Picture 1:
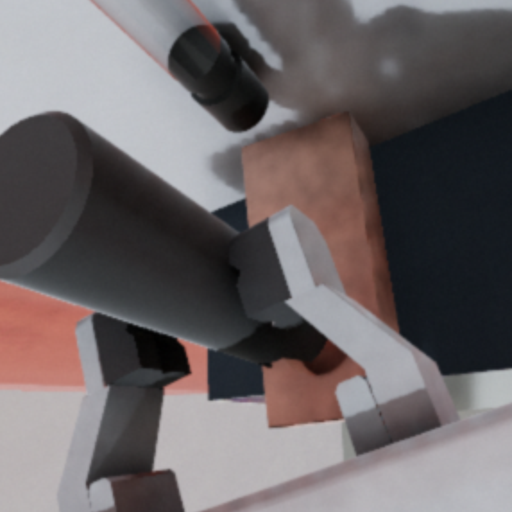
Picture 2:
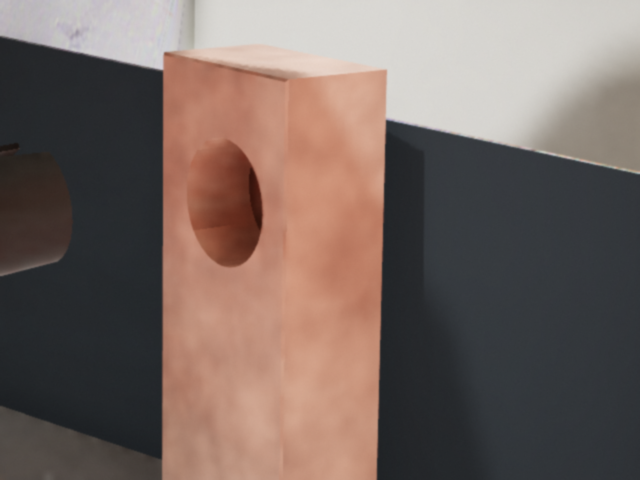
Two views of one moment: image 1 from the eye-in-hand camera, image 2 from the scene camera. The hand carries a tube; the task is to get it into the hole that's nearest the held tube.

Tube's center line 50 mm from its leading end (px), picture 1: (181, 271)
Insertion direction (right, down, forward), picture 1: [0.43, 0.19, 0.88]
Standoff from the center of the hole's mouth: 41.7 mm
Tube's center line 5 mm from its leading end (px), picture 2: (16, 206)
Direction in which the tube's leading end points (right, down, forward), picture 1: [0.46, 0.26, 0.85]
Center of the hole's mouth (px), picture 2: (223, 202)
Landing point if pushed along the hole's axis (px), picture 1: (336, 341)
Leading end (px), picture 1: (287, 324)
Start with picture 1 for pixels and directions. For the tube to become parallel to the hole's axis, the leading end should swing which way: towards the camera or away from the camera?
Away
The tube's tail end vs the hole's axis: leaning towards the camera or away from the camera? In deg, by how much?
Away, 3.2°
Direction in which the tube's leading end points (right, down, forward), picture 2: [0.77, -0.20, 0.60]
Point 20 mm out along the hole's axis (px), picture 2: (145, 213)
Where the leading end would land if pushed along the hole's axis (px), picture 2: (204, 180)
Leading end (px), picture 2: (37, 201)
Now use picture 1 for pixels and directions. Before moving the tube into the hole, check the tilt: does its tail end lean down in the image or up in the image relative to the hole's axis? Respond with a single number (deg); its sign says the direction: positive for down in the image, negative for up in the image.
-3.2
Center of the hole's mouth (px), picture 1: (314, 334)
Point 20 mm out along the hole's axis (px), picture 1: (292, 326)
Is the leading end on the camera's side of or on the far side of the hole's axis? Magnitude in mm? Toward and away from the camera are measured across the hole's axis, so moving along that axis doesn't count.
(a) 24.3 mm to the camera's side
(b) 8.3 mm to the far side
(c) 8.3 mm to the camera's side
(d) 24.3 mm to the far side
c
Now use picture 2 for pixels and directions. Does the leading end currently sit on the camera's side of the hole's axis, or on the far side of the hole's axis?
Far side
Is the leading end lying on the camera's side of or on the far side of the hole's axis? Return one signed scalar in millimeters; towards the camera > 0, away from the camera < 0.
-6.3
